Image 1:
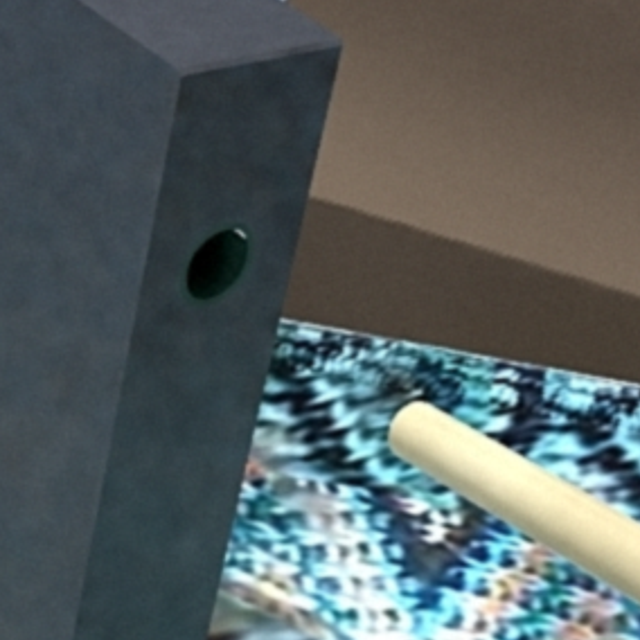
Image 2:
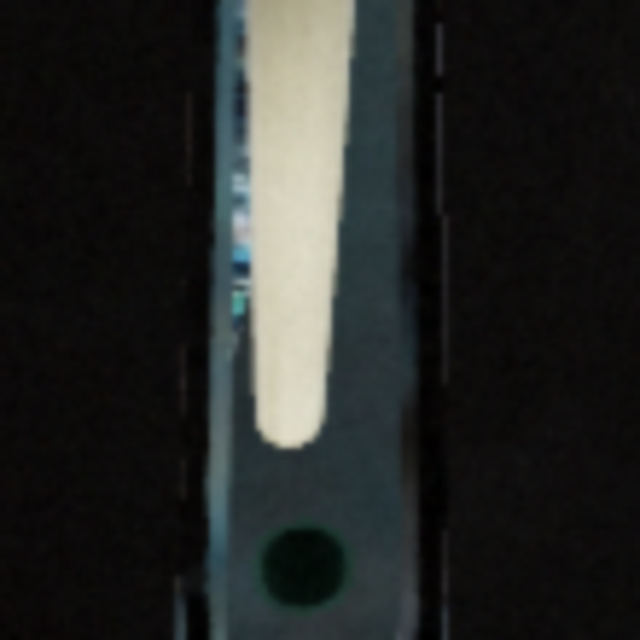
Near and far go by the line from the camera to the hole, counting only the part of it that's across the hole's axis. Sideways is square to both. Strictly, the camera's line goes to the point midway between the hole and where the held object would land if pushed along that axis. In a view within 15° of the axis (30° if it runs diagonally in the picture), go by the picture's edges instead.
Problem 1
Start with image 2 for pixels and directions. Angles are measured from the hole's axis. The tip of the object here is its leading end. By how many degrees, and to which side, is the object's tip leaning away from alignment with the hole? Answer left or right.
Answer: 2 degrees, left

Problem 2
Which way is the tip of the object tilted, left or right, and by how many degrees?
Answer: Left, 2 degrees

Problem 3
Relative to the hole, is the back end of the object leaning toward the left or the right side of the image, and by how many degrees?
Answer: Toward the right side, 2 degrees

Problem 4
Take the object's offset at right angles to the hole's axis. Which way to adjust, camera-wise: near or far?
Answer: Near.

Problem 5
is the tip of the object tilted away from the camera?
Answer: yes

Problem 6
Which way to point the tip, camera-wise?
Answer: Toward the camera.

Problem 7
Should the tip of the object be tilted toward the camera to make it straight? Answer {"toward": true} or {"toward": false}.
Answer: {"toward": true}
